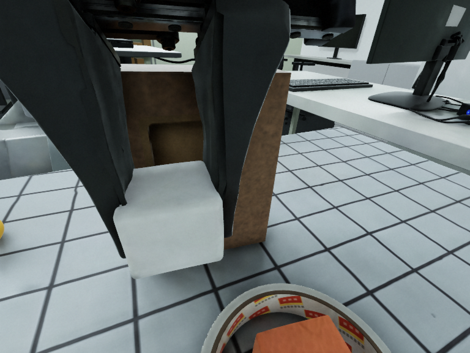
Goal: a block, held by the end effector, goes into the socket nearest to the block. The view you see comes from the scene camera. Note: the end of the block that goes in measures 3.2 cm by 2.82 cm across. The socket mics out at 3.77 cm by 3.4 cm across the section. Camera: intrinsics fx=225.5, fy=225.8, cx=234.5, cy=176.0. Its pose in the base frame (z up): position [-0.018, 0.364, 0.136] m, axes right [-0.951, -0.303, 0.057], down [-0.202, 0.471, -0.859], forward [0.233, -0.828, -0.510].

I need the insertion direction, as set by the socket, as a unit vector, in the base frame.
[0.57, -0.82, 0.00]
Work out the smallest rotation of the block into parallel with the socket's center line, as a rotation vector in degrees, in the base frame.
[-3, -2, -1]
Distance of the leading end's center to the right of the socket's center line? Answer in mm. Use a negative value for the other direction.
-11.8
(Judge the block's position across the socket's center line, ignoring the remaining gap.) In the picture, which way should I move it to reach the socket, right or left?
right
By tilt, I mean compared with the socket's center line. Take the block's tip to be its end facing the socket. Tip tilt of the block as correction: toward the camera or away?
As correction, the tip should be tilted 3° toward the camera.
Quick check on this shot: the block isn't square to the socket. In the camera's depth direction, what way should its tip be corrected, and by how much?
Toward the camera, 3°
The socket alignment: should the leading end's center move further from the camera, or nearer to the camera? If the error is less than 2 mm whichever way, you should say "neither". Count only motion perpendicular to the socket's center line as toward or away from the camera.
Nearer
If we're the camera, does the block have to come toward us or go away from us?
toward us
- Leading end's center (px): (170, 191)
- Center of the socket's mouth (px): (188, 151)
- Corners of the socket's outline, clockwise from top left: (146, 122), (222, 119), (221, 174), (156, 182)
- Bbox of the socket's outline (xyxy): [146, 119, 222, 182]
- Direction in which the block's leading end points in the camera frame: [-0.30, -0.45, 0.84]
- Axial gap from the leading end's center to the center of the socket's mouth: 28.3 mm
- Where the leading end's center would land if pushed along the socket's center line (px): (167, 162)
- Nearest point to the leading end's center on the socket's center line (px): (195, 178)
